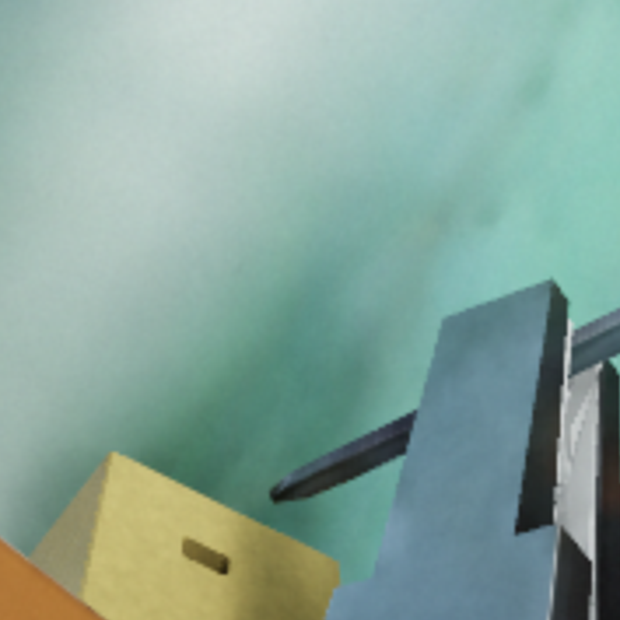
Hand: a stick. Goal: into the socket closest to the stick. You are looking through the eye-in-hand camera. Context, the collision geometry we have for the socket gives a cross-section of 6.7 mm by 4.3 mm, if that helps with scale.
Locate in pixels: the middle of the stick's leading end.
(273, 496)
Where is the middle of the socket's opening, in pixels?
(206, 556)
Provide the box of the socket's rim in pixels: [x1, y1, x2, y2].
[181, 535, 229, 577]
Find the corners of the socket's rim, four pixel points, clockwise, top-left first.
(183, 535), (229, 556), (229, 577), (181, 555)
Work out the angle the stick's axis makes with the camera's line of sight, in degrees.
62 degrees
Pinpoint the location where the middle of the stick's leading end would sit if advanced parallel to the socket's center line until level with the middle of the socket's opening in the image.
(236, 543)
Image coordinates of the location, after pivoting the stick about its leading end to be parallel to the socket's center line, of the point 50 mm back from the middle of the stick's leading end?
(507, 198)
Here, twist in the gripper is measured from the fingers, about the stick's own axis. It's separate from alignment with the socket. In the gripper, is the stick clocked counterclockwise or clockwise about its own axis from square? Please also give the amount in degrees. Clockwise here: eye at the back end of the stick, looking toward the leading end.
Hard to tell from this view: probably between 2 degrees clockwise and 36 degrees counterclockwise. A closer look or another angle would help.
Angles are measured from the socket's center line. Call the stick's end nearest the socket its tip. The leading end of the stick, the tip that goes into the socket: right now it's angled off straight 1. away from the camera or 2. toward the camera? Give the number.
1
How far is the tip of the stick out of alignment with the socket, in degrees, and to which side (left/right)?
25 degrees, left
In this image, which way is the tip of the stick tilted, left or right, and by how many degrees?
Left, 25 degrees
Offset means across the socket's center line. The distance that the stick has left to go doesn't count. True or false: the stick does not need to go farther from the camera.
True
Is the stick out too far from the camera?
Yes
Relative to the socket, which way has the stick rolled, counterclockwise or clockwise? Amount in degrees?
Unclear from this view: probably between 21 degrees clockwise and 17 degrees counterclockwise. A closer look or another angle would help.
